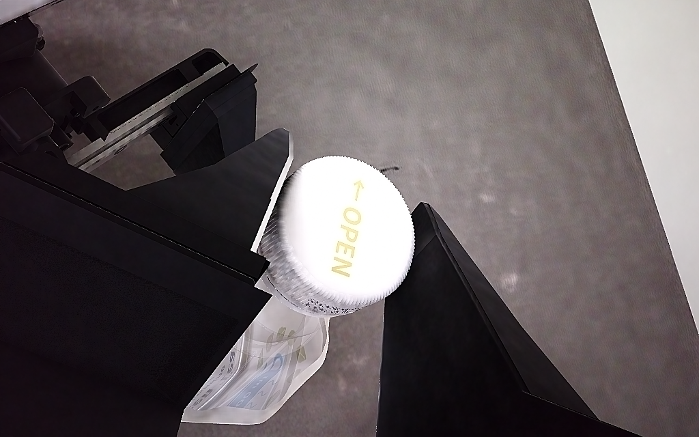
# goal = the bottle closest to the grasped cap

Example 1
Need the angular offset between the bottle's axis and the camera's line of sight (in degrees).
26
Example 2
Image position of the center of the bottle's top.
(292,278)
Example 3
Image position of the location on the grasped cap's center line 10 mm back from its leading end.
(339,234)
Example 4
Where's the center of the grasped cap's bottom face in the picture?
(318,247)
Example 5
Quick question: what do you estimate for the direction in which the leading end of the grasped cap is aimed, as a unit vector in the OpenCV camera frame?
[-0.46, 0.30, 0.84]
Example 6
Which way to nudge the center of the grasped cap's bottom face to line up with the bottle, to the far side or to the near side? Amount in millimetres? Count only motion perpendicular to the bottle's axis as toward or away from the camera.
6 mm to the near side
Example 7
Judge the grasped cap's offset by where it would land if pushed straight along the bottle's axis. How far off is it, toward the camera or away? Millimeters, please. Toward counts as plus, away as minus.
-6 mm
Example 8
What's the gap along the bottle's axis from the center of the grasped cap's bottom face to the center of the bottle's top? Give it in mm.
5 mm
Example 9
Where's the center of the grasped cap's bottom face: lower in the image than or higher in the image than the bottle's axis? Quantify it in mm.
4 mm higher
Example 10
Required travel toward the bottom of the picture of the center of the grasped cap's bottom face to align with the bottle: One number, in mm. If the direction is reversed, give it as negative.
4
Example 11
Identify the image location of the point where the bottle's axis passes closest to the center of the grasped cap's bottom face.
(303,274)
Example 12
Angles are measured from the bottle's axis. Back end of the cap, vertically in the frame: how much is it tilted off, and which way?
3°, up
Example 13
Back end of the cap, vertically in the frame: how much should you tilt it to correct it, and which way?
3°, down
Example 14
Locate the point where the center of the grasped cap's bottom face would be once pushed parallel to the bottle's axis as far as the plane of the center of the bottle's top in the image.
(307,252)
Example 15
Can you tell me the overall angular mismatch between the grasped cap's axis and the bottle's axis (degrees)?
3
